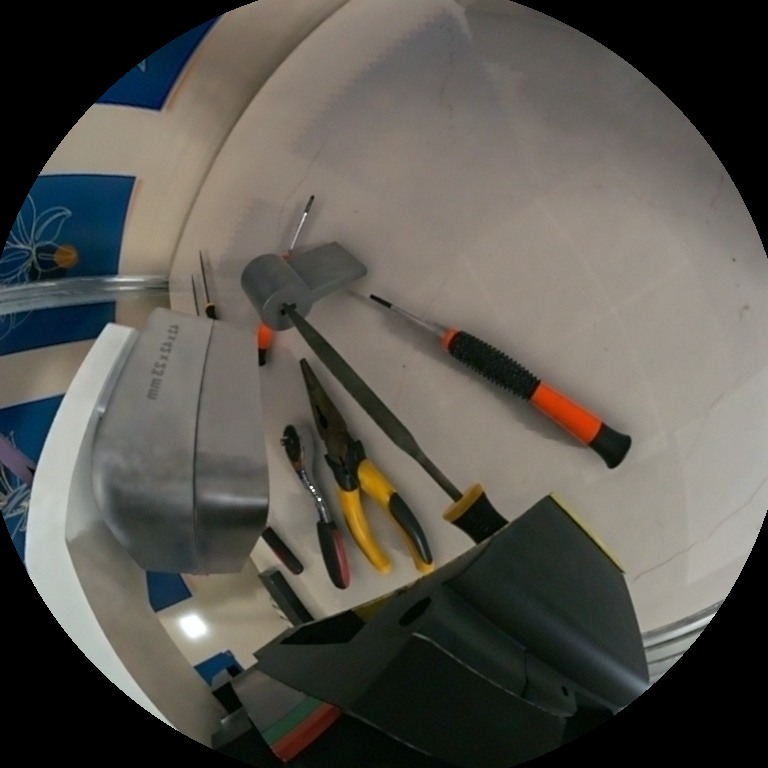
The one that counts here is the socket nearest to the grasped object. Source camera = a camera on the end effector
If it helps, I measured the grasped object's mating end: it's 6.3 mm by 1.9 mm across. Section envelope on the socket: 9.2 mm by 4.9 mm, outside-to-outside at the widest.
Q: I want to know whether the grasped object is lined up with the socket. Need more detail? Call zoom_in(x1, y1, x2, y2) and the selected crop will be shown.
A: zoom_in(230, 260, 330, 360)
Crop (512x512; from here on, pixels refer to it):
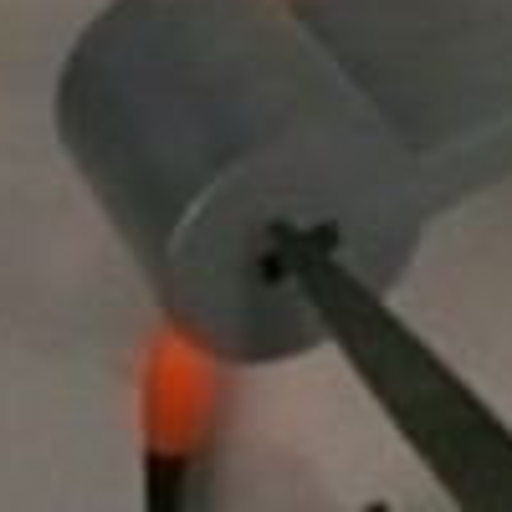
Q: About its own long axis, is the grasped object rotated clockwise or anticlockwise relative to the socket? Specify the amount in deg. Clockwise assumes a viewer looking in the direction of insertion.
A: Unclear from this view: somewhere between 9 degrees clockwise and 20 degrees anticlockwise. A closer look or another angle would help.
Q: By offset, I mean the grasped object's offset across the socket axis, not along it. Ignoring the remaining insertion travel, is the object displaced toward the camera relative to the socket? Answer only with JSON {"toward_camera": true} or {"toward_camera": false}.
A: {"toward_camera": true}
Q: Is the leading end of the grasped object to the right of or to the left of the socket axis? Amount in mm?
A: 0 mm
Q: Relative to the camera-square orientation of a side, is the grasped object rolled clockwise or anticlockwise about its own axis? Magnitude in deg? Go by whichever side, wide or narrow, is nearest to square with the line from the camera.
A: Can't tell exactly from this view: somewhere between 21 degrees clockwise and 9 degrees anticlockwise. A closer look or another angle would help.
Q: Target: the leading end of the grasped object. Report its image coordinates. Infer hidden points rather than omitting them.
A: [273, 224]
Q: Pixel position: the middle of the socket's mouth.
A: [300, 252]
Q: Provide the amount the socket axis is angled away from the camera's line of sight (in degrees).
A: 47 degrees
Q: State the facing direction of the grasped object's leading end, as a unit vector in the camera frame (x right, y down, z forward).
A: [-0.65, -0.69, 0.31]
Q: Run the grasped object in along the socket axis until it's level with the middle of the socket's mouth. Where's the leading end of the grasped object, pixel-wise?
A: [257, 201]
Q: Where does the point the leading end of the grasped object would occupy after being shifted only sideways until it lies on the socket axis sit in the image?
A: [317, 274]
